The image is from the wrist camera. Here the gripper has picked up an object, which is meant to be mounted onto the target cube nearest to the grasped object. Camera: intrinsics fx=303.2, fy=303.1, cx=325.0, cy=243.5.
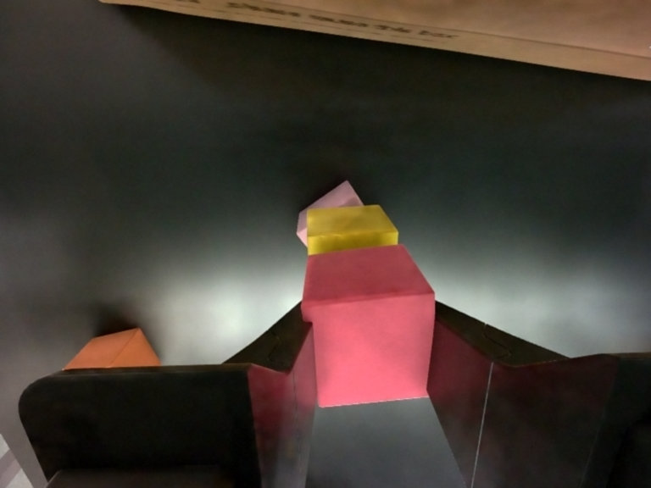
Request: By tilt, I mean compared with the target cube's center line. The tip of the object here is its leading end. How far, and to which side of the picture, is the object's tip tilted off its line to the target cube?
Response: 2° to the right

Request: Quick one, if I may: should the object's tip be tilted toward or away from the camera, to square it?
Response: Toward

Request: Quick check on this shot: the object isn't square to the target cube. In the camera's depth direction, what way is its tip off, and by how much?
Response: Away from the camera, 3°

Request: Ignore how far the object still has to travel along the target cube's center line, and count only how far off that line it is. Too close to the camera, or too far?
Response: Too far.

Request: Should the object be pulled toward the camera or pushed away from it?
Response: pulled

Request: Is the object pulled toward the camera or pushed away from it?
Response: pushed

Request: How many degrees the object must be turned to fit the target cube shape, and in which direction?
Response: 4° clockwise

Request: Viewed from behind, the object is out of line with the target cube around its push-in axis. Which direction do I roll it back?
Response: Clockwise

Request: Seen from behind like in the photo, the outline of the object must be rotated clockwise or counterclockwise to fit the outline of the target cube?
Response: clockwise
